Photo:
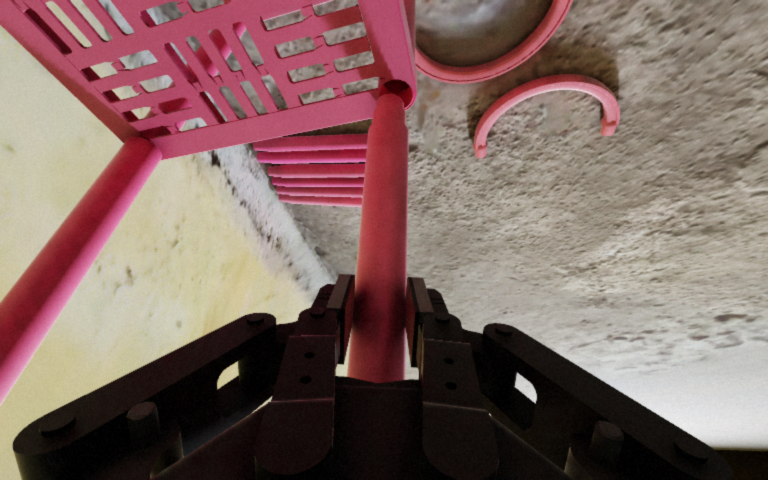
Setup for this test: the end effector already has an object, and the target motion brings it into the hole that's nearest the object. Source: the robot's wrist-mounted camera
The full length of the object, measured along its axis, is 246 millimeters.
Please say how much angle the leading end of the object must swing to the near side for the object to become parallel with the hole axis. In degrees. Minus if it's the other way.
-9
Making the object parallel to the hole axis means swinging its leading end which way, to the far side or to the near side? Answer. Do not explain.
Far side
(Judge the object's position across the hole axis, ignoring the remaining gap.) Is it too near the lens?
No
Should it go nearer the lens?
Yes
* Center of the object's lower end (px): (389, 105)
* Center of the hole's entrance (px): (396, 95)
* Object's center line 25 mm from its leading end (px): (388, 134)
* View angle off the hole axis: 31°
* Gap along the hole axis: 3.8 mm
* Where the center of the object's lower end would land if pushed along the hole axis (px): (390, 101)
